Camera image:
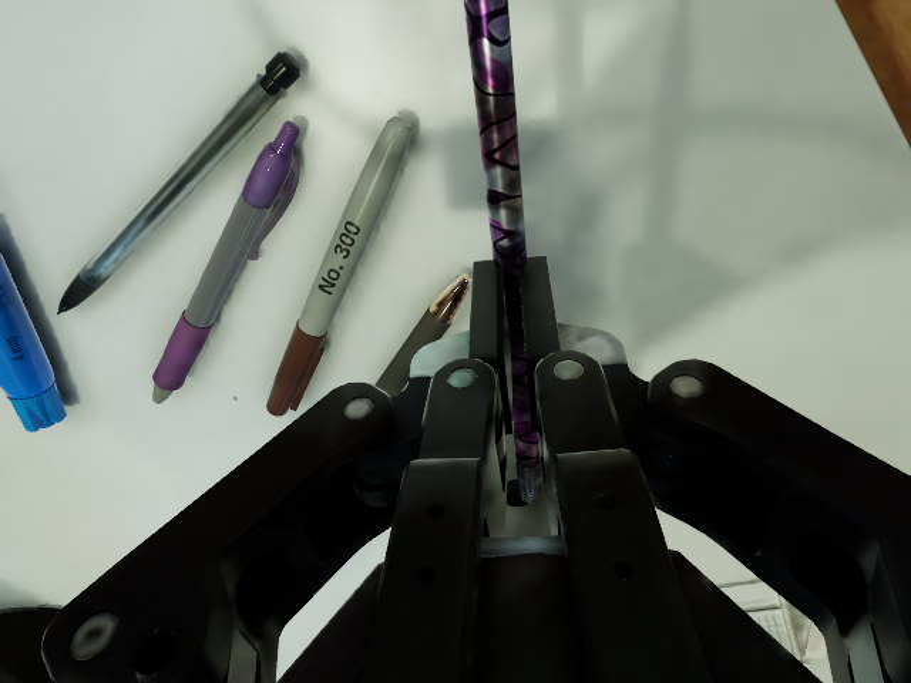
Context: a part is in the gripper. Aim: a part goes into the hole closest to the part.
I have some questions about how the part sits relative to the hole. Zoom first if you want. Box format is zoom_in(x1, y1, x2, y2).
zoom_in(440, 400, 590, 550)
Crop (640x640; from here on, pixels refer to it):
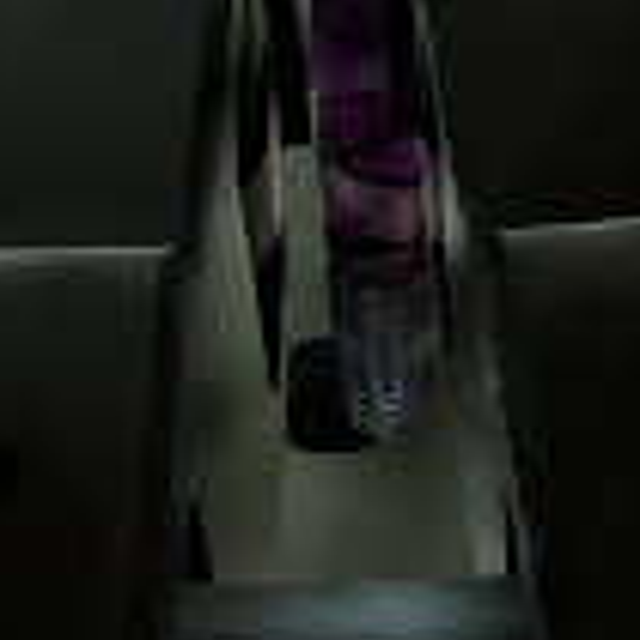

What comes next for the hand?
Tilt the part's rear end 4° to the far side, pivoting on its leading end. Shift the part 4.7 mm left and 2.0 mm to the far side. Then push it straight in.

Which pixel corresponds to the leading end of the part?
(395,405)

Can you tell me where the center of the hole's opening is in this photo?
(332,394)

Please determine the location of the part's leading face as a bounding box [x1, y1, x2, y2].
[341, 362, 450, 451]

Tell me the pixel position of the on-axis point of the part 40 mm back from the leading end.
(361,38)

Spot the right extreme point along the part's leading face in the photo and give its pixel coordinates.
(450,401)

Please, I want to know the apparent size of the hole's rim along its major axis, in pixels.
153 px

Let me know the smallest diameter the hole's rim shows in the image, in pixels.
118 px

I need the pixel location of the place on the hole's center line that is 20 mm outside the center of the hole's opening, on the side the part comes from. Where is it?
(309,211)

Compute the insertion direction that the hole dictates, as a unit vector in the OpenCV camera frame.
[0.14, 0.82, 0.55]

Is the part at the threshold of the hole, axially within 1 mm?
yes

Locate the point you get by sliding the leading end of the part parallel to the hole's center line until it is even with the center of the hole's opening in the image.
(395,408)
